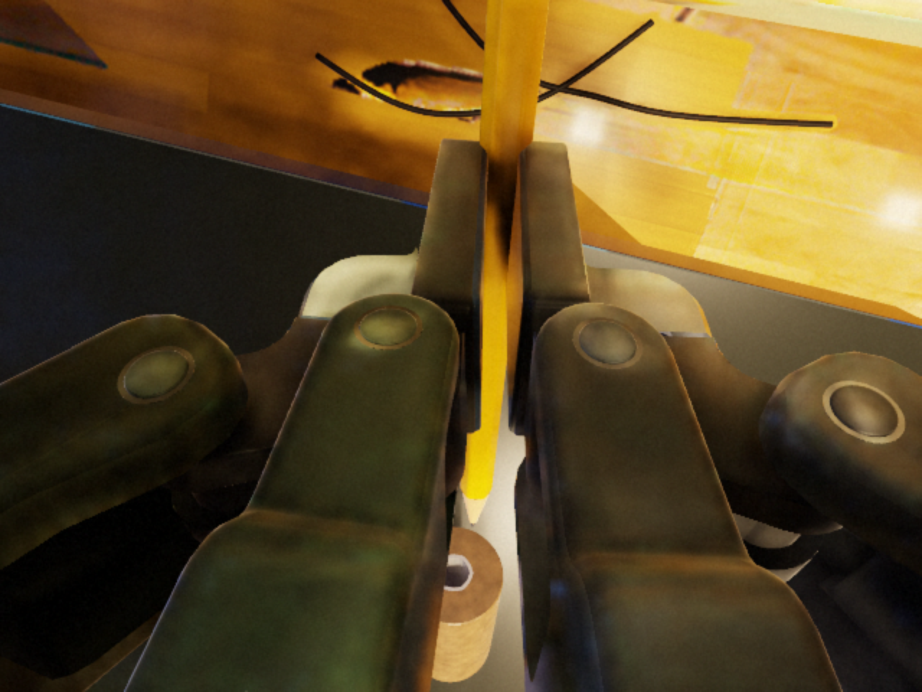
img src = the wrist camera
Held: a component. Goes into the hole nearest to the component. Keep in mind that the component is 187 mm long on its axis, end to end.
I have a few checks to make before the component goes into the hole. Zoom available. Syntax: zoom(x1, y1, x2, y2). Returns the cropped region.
zoom(340, 440, 550, 650)
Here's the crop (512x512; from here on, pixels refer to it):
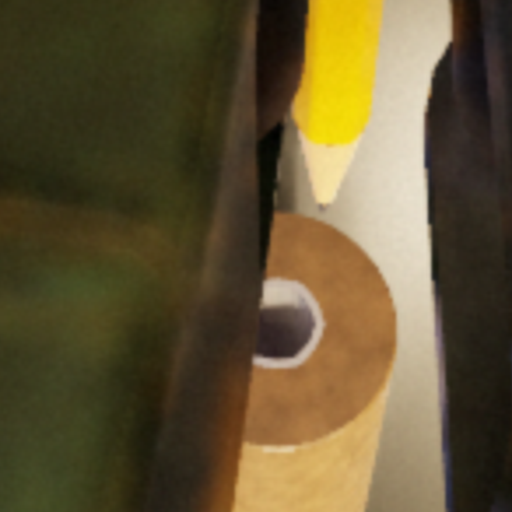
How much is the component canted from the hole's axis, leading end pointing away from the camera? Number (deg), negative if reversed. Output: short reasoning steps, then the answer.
If it were straight, the component would be seen about 28° from end-on
It's seen about 32° from end-on
Its back end leans 32 - 28 = 4° away from the camera, so its leading end points towards the camera
Answer: -4
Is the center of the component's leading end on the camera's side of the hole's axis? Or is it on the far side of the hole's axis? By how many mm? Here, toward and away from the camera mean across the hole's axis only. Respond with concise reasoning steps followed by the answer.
Leading end at (322, 211), hole at (276, 322)
Gap along the axis ≈ 8.9 mm
Pushed straight in, it lands at (319, 251)
Its miss has a component of 74.1 px away from the camera
Scale that way ≈ 9.05 px/mm
Offset = 74.1 / 9.05 = 8.2 mm
Answer: Far side, 8.2 mm
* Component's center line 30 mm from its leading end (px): (338, 28)
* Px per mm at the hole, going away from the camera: 9.4
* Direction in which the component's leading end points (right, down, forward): [-0.03, 0.76, 0.65]
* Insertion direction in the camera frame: [-0.03, 0.71, 0.70]
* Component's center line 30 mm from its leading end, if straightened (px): (338, 46)
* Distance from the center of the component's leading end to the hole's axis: 9.1 mm
